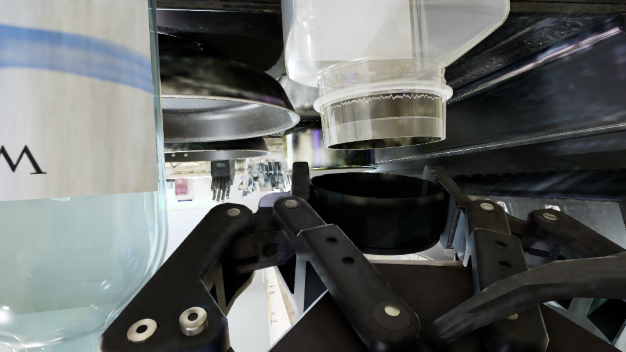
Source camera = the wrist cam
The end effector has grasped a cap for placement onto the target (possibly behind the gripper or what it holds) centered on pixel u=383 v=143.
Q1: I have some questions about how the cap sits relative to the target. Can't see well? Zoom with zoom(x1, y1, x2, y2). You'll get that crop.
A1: zoom(200, 10, 460, 270)
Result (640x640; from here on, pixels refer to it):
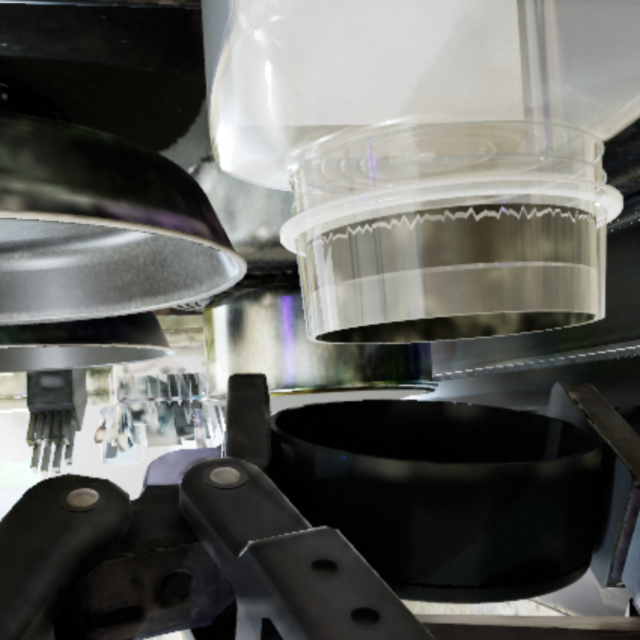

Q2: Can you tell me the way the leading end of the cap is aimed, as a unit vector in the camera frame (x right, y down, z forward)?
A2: [0.03, -0.98, -0.18]

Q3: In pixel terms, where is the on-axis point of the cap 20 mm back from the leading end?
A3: [422, 540]

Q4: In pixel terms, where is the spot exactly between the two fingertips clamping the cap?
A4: [403, 413]

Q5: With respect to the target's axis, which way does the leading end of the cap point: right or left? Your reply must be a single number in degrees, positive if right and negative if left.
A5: 7

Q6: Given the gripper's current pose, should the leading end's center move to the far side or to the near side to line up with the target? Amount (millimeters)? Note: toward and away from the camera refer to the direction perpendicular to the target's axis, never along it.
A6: Unclear from this view: somewhere between 4.0 mm to the near side and 9.0 mm to the far side. I'd look again from closer, or from another side.

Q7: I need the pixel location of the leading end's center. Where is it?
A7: [429, 426]

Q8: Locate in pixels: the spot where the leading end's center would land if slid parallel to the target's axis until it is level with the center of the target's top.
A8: [423, 330]

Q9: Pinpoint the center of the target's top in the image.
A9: [451, 329]

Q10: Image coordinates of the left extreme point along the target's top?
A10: [307, 340]

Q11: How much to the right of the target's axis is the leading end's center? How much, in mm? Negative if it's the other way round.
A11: -4.7

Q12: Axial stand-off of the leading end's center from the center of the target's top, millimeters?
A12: 16.0 mm

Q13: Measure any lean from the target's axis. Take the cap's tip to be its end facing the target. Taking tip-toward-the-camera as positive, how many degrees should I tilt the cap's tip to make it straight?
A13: -10 degrees

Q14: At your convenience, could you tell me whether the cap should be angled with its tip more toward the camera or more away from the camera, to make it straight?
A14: Away

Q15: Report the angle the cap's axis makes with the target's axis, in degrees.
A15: 12°
